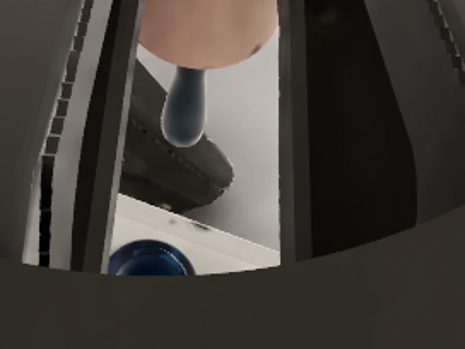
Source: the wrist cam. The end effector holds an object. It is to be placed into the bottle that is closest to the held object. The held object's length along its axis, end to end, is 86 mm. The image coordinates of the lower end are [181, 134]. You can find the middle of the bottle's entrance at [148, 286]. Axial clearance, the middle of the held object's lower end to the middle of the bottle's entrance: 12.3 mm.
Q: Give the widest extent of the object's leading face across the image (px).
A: 41
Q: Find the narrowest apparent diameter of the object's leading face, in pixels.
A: 36
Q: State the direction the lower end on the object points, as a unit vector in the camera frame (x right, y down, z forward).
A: [-0.10, 0.67, 0.74]
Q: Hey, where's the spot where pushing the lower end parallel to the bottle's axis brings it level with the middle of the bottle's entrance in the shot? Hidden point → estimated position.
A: [174, 181]
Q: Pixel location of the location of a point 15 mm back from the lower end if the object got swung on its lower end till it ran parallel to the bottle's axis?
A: [191, 68]
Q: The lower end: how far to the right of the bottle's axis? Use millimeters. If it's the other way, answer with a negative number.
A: 1.4
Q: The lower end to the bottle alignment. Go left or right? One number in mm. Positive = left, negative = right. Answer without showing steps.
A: 1.4
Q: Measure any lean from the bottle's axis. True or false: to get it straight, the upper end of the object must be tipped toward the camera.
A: True
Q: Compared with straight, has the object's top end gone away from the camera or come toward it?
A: Away
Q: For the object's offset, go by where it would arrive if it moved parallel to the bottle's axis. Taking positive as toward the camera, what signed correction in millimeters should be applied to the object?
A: +12.5 mm
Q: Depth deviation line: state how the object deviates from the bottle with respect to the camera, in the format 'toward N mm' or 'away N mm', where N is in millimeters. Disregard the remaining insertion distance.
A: away 12.5 mm
